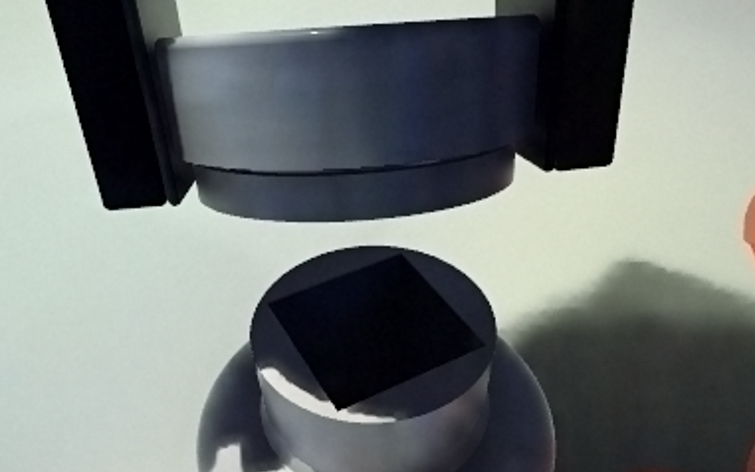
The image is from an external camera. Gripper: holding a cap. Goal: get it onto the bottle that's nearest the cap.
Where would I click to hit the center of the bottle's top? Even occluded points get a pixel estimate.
[372, 323]
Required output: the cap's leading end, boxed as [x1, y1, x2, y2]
[198, 150, 512, 222]
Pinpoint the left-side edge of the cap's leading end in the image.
[202, 188]
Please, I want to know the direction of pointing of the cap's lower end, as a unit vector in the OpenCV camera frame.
[0.06, 0.87, 0.49]
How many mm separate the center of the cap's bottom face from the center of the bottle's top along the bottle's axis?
16.3 mm
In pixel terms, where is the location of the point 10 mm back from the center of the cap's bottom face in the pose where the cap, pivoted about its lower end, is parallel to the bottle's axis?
[352, 95]
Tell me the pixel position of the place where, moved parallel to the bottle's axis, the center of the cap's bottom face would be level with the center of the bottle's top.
[360, 284]
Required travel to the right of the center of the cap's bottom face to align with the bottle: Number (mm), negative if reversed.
1.5
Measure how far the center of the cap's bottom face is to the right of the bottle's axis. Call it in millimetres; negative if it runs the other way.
-1.5
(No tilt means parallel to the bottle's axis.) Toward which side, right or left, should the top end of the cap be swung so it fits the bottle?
right
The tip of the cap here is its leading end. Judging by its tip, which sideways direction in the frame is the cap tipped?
Right
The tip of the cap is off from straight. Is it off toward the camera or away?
toward
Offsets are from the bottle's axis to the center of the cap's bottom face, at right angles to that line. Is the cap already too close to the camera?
No
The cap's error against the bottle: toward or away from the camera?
Away
